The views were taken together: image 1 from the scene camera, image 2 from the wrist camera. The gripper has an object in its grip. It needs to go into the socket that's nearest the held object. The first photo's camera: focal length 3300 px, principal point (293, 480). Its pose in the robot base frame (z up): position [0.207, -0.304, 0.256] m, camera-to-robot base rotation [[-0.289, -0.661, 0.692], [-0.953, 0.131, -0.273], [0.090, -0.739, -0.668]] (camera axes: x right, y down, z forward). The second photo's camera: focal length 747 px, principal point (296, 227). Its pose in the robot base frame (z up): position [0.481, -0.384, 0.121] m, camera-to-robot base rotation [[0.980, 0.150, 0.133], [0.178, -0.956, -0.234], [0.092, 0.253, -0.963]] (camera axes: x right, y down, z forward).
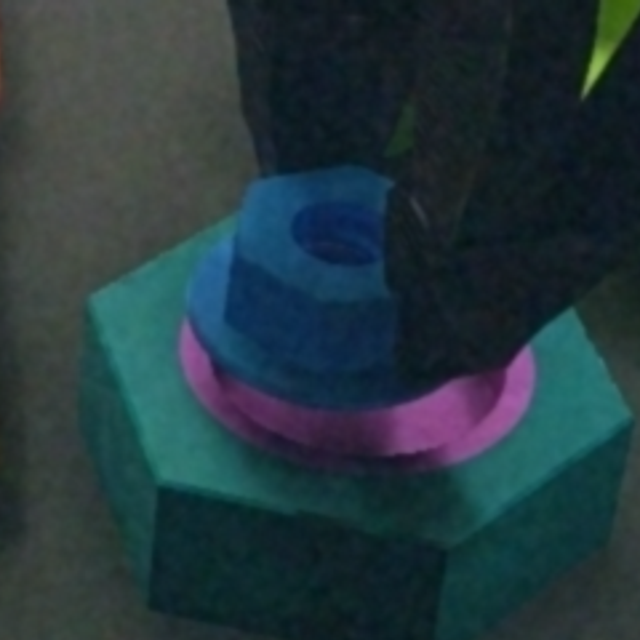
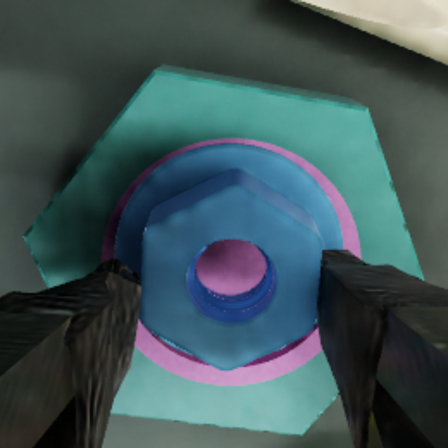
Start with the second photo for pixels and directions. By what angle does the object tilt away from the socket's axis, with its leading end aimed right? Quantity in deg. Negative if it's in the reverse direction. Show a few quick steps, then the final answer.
Leading end at (230, 253)
10 mm back along its center line: (231, 274)
If it were straight, that would be at (231, 273)
The difference has a component of 0.1 px right
At about 7.11 px/mm, that's 0.1 / 7.11 = 0.0 mm
Its back end leans asin(0.0 / 10) = 0° that way
Answer: 0
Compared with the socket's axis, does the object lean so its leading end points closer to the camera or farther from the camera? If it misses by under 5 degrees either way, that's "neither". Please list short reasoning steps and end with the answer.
Leading end at (230, 253)
10 mm back along its center line: (231, 274)
If it were straight, that would be at (231, 273)
The difference has a component of 1.2 px farther from the camera
At about 6.74 px/mm, that's 1.2 / 6.74 = 0.2 mm
Its back end leans asin(0.2 / 10) = 1° that way, so its leading end points closer to the camera
Answer: neither
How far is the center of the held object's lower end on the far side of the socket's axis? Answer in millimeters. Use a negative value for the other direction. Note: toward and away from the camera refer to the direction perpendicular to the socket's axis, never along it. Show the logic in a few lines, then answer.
The second photo: leading end at (230, 253), socket at (233, 267)
The first photo: leading end at (331, 319), socket at (357, 355)
Let g be the gap along the axis, d the offset away from the second photo's camera, and s the offset to the right in the second photo
s ≈ -0.3 mm
In the second photo it looks -2.2 mm out along the axis: 0.3 g + 0.95 d = -2.2
In the first photo it looks 3.7 mm out along the axis: 0.77 g + 0.35 d + 0.53 s = 3.7
Solving: g = 7.1 mm, d = -4.6 mm
Answer: -4.6
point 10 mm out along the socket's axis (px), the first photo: (366, 290)
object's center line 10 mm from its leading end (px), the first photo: (341, 252)
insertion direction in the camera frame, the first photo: [-0.09, 0.74, 0.67]
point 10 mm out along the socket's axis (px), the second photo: (233, 287)
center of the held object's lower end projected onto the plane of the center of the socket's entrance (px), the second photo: (230, 240)
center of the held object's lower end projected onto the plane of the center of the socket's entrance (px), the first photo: (325, 366)
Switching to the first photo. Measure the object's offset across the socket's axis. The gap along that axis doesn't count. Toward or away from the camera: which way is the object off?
Toward the camera
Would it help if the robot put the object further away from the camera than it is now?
Yes
